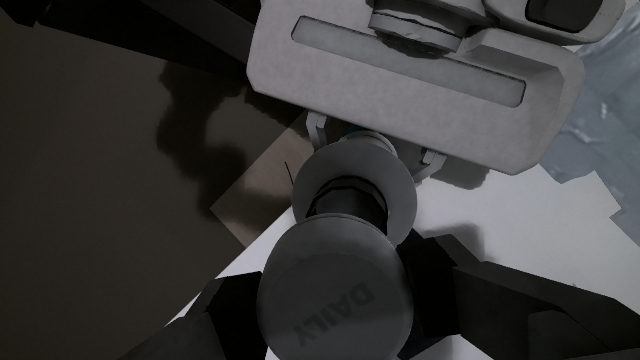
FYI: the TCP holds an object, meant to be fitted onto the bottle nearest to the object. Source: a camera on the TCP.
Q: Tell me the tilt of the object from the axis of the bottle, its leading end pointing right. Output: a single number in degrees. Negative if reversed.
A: -7.9
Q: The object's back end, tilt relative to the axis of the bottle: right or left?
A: Right
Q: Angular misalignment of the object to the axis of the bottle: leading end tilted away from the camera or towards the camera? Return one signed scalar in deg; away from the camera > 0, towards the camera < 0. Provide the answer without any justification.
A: +4.5
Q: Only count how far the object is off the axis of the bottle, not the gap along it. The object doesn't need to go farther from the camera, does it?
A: No, it doesn't.
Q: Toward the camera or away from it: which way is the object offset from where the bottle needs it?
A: Away
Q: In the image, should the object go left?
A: Yes
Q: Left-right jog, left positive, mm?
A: 0.9 mm
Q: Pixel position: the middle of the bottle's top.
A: [345, 225]
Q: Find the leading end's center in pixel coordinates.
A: [333, 276]
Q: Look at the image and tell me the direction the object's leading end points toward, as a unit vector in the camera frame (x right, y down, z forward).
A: [0.04, -0.17, 0.98]
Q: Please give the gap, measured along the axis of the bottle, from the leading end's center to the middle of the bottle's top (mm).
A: 33.8
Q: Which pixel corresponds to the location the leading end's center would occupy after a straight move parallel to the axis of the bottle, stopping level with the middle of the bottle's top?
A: [345, 232]
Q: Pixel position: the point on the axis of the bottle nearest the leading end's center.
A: [333, 266]
